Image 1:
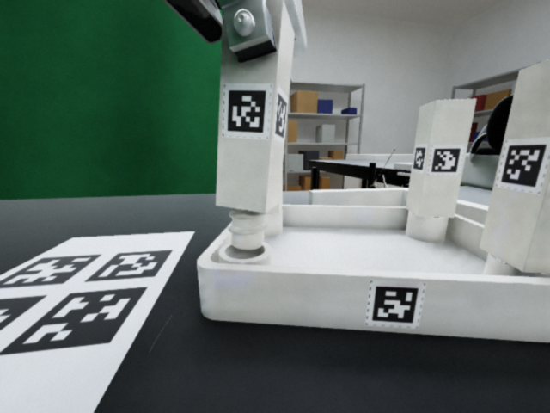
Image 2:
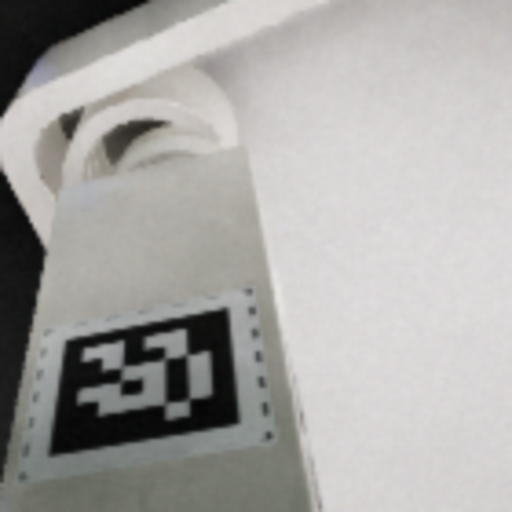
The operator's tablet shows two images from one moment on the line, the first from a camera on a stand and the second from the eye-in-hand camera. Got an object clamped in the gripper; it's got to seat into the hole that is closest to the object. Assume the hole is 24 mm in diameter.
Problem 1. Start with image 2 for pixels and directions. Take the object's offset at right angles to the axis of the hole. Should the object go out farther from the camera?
Yes
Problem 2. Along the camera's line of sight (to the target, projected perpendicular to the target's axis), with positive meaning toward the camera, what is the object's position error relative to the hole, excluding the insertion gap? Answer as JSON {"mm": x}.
{"mm": 3}
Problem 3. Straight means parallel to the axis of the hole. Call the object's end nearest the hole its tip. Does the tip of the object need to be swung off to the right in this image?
Yes.
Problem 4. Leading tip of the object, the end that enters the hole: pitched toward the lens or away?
Toward the lens
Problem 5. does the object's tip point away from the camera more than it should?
no
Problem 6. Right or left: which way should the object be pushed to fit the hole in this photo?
It should be pushed to the left.
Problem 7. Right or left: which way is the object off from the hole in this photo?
It's off to the right.
